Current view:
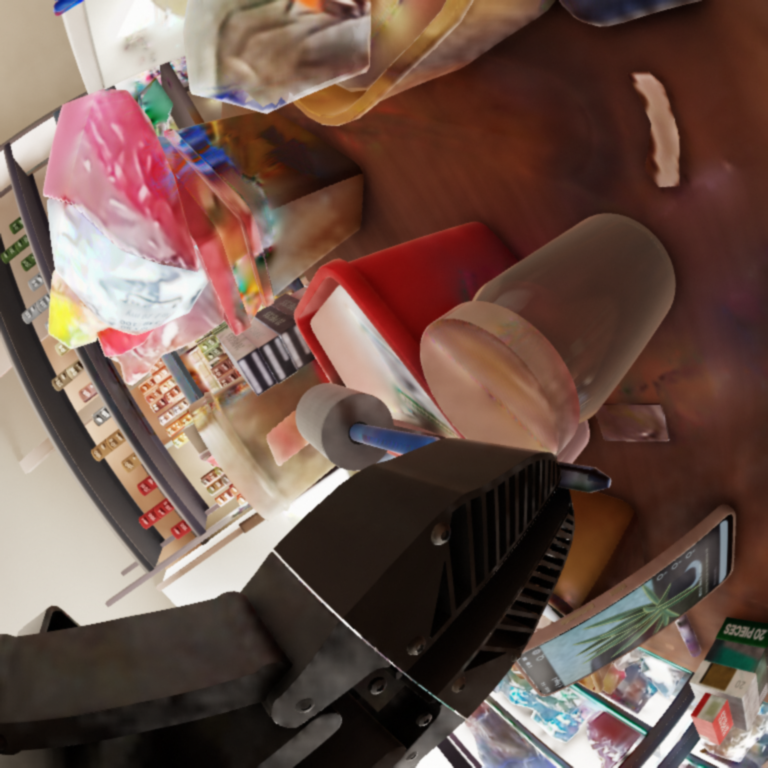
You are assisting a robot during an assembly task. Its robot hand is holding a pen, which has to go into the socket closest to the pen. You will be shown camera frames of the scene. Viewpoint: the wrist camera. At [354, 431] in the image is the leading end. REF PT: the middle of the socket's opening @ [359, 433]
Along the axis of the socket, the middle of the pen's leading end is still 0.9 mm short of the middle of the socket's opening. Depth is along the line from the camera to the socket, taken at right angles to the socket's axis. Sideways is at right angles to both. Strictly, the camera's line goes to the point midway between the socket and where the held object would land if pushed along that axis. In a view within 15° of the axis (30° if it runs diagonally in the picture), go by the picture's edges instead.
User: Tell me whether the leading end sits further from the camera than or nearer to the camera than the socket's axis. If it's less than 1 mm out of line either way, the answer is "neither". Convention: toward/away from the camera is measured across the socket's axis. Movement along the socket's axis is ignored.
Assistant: Nearer
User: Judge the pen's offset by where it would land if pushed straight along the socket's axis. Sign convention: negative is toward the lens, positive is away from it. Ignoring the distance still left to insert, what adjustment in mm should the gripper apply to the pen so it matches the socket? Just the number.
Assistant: 3
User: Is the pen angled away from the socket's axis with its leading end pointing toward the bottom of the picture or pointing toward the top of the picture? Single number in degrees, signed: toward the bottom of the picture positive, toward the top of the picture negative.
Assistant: 8.1
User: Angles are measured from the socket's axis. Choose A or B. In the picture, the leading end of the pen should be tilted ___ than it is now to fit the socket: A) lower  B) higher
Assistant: B
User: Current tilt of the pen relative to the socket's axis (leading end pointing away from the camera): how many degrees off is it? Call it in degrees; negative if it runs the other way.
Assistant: -3.9
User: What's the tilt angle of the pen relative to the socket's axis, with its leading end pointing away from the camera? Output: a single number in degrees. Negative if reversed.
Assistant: -3.9
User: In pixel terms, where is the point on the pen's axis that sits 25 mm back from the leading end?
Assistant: [386, 439]
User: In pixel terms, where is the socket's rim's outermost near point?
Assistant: [349, 427]
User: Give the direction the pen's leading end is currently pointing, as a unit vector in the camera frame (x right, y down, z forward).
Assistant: [-0.57, -0.01, 0.82]
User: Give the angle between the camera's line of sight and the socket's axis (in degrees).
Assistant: 27.0°
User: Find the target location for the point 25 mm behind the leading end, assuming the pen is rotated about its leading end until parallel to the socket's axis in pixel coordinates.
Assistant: [379, 445]
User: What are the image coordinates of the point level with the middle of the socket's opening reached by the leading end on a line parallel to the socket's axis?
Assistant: [353, 431]
